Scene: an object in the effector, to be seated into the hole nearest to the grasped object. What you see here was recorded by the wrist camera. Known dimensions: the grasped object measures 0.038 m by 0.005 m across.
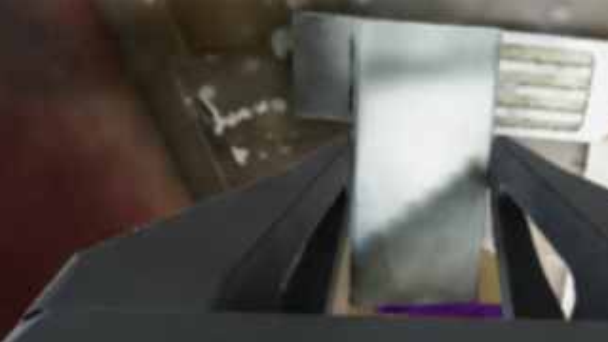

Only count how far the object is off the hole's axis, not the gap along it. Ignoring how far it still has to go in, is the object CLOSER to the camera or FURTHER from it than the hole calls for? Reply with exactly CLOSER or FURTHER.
FURTHER

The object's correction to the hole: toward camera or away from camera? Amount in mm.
Toward camera, 2.9 mm.

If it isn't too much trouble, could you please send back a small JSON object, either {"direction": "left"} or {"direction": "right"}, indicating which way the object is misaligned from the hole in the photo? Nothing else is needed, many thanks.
{"direction": "left"}

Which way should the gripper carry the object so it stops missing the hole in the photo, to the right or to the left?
It should carry it to the right.

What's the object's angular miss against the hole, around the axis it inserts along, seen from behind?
6 degrees counterclockwise

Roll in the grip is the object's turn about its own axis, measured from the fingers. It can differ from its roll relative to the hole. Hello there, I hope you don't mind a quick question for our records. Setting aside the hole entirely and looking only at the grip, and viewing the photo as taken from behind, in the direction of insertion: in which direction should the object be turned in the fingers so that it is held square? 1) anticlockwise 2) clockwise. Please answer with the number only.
2

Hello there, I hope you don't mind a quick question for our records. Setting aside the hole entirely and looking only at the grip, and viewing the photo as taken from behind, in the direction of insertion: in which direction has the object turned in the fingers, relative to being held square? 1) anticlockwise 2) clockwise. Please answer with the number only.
1

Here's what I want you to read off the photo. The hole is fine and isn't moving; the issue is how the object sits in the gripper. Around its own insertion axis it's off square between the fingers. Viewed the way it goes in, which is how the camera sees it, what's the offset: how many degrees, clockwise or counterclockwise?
5 degrees counterclockwise
